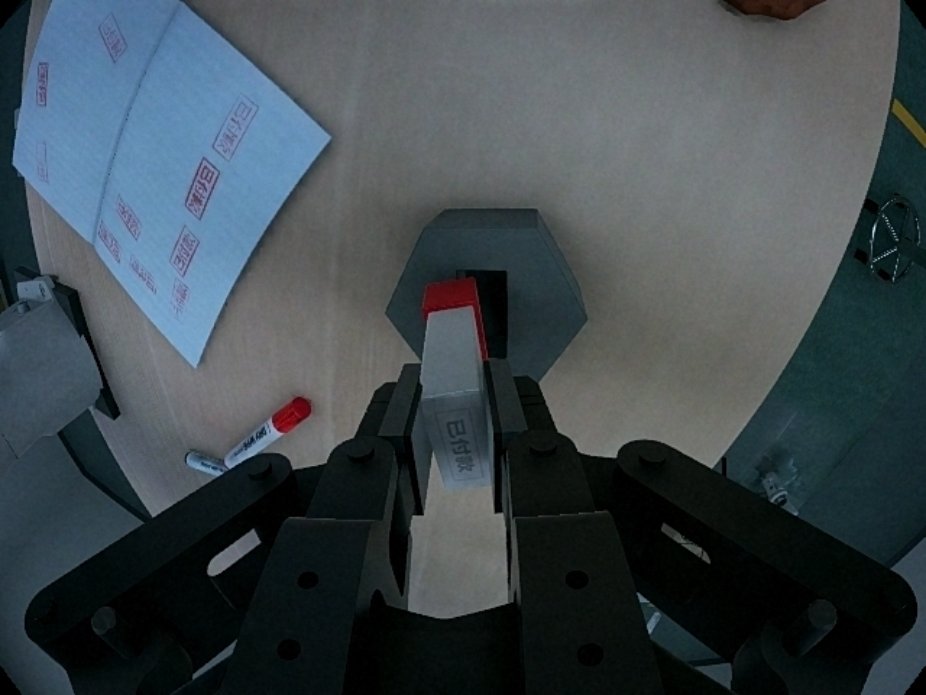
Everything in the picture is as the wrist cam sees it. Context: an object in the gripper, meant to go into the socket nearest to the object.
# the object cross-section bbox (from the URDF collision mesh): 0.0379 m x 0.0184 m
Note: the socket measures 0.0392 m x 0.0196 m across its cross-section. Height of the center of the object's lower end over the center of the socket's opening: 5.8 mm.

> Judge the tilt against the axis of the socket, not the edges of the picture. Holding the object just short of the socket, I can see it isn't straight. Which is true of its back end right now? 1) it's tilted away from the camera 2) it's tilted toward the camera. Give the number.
2
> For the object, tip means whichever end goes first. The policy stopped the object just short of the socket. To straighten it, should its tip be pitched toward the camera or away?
Its tip should be pitched toward the camera.
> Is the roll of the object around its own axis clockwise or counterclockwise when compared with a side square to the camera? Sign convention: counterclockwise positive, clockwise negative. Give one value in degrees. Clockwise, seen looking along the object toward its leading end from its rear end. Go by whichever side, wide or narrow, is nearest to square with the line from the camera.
9
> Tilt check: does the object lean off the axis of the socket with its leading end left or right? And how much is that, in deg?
10° left
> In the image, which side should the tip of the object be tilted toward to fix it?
Right
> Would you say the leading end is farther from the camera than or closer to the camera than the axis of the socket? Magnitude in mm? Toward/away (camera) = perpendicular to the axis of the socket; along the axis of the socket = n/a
3.9 mm farther
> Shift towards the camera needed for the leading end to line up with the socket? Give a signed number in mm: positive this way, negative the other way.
3.9
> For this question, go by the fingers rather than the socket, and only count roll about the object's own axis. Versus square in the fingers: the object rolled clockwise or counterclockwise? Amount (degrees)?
7° counterclockwise
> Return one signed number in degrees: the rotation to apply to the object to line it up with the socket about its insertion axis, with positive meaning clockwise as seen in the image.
7
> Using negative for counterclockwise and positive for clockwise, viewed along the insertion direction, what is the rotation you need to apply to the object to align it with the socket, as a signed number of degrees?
+7°
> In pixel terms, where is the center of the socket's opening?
(482, 316)
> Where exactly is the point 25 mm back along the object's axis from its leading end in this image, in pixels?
(459, 359)
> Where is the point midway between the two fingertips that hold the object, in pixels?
(458, 404)
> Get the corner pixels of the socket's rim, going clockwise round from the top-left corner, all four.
(455, 269), (507, 270), (507, 358), (461, 356)
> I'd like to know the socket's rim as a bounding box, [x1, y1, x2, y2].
[455, 269, 507, 358]
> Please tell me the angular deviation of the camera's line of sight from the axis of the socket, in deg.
27
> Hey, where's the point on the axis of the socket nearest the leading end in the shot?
(480, 322)
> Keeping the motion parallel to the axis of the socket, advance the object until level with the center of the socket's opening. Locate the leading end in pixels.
(461, 318)
